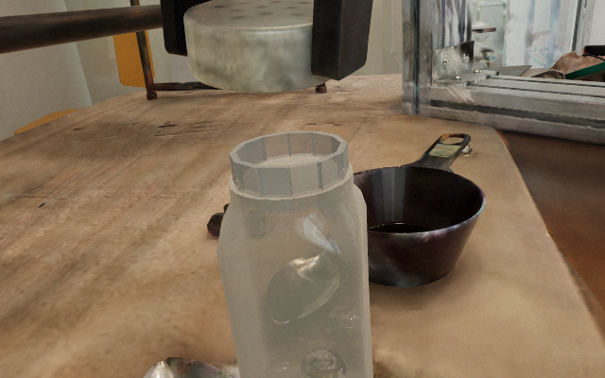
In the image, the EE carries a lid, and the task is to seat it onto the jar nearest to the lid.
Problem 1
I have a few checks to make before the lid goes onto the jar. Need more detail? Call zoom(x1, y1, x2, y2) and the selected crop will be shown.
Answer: zoom(120, 0, 430, 310)
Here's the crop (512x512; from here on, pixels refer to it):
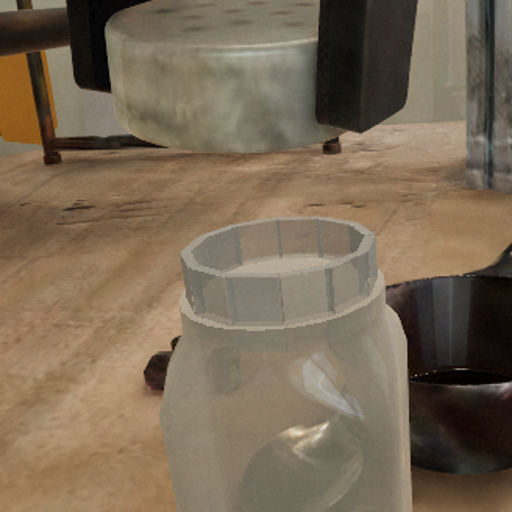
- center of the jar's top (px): (277, 243)
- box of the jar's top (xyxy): [181, 215, 375, 277]
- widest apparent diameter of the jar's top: 195 px
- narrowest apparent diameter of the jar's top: 59 px
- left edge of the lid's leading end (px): (115, 115)
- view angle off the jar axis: 72.5°
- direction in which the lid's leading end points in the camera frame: [-0.01, 0.85, 0.53]
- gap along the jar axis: 24.0 mm
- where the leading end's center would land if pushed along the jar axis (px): (256, 249)
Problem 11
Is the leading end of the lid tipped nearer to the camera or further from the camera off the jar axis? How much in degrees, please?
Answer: further, 9.5°
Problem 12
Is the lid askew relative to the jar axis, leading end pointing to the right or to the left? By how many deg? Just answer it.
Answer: left, 4.6°
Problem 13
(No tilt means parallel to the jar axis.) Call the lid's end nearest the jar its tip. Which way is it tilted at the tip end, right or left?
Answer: left
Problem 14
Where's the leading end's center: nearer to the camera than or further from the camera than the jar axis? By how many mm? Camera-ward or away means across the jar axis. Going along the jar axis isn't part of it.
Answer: nearer, 2.5 mm
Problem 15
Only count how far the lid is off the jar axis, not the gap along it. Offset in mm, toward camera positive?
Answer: 2.5 mm
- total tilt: 10.6°
